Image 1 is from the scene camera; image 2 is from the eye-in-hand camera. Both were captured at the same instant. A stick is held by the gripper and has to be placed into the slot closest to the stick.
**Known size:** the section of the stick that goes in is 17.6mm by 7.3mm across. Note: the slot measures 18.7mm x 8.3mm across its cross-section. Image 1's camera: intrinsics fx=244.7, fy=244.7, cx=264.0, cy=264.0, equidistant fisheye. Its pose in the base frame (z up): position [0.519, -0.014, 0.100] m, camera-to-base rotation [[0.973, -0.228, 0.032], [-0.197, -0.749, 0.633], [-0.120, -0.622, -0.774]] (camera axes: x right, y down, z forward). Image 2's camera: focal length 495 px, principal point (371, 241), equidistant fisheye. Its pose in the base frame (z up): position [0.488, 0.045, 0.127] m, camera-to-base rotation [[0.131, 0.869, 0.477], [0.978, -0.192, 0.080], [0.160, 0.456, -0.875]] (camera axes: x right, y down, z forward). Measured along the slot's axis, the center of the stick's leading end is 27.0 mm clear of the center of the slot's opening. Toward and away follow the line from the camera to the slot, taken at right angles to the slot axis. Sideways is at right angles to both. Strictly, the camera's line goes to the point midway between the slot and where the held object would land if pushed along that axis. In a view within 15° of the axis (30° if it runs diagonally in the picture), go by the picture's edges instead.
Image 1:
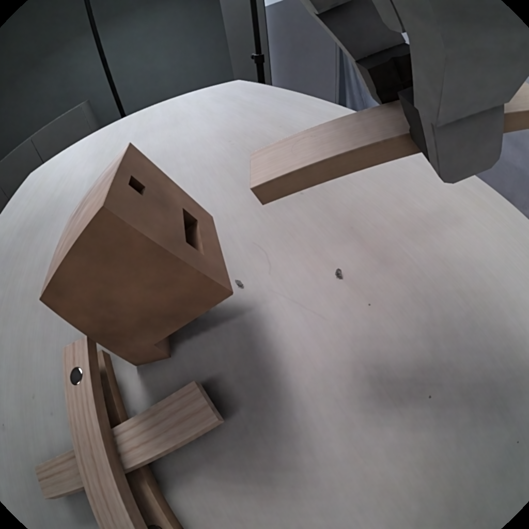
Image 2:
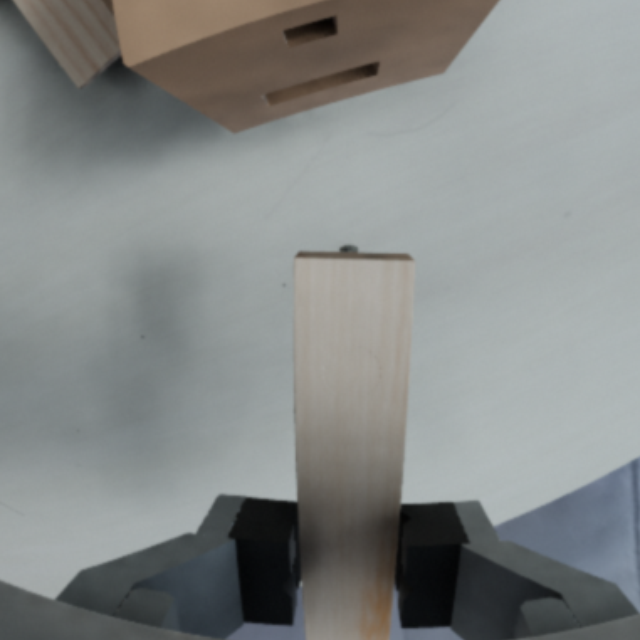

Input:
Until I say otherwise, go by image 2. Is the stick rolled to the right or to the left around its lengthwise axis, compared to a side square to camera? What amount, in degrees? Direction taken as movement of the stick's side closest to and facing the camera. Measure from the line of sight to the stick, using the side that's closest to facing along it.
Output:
1 deg right
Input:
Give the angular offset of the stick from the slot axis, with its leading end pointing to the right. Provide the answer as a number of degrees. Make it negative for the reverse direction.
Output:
18
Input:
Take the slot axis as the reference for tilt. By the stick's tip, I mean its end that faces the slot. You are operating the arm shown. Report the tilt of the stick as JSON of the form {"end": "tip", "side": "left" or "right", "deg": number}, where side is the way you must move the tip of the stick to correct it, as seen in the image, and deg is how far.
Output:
{"end": "tip", "side": "left", "deg": 18}
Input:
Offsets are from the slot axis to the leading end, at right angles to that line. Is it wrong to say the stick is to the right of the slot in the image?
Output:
Yes
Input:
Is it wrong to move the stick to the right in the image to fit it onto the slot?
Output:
No
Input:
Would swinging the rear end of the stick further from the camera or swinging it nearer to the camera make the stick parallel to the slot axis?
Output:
nearer
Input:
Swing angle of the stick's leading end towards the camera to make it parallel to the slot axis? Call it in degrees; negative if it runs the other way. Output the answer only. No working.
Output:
-2
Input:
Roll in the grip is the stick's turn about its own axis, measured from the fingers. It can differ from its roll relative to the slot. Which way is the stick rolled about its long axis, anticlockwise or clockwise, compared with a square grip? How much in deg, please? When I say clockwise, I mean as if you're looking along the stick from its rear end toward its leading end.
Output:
1 deg clockwise
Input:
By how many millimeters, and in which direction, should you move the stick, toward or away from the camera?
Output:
3 mm away from the camera
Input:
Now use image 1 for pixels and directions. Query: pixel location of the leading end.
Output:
(255, 177)
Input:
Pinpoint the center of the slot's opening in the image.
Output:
(192, 230)
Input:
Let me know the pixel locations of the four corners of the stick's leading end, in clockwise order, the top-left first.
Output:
(250, 153), (261, 169), (262, 205), (249, 188)
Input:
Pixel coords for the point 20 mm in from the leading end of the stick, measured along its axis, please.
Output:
(320, 152)
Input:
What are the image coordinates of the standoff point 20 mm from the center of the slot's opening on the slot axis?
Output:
(240, 193)
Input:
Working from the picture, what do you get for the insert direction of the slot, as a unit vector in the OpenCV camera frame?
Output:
[-0.82, 0.54, 0.22]
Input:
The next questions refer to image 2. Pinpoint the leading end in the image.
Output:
(354, 255)
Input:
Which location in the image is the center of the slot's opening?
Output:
(321, 84)
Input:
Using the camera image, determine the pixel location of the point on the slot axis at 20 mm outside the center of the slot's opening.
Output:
(357, 205)
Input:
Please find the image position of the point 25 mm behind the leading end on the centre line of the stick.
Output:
(350, 408)
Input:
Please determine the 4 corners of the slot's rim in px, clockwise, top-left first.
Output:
(260, 95), (380, 61), (376, 75), (268, 106)
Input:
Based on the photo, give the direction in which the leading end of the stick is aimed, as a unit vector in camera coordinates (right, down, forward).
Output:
[0.04, -0.99, -0.11]
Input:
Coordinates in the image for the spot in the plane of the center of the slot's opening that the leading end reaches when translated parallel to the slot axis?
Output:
(303, 84)
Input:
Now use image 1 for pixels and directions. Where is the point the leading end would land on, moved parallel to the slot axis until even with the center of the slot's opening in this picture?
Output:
(187, 230)
